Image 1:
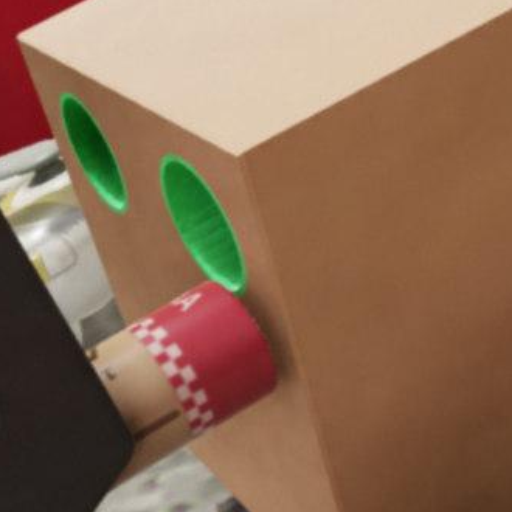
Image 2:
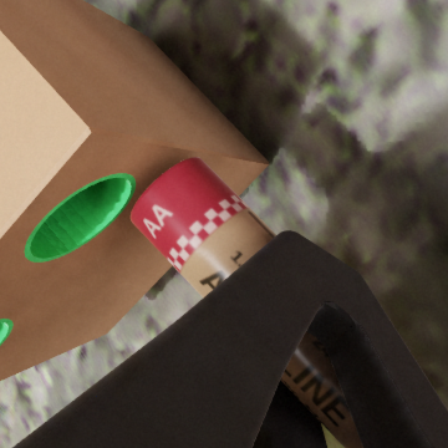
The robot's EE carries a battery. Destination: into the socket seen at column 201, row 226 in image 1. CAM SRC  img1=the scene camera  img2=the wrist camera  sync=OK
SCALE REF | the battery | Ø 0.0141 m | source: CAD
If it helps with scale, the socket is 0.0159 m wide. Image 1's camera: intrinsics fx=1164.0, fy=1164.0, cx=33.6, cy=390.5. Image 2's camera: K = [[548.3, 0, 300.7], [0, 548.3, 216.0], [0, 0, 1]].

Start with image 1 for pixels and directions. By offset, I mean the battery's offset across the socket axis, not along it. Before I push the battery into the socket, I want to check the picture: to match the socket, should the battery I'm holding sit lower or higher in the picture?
higher
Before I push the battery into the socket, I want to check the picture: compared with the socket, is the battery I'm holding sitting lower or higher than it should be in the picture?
lower
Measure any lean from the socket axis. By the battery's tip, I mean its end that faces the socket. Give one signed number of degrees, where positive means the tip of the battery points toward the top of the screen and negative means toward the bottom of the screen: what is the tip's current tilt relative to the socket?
2
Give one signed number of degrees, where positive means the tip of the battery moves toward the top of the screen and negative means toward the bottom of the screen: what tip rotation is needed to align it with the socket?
-2
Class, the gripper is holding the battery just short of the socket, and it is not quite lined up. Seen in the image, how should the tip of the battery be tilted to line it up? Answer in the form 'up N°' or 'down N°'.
down 2°
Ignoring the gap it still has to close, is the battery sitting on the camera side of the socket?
Yes
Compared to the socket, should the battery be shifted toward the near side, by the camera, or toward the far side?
Toward the far side, 2 mm.
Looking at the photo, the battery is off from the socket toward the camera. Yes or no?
Yes
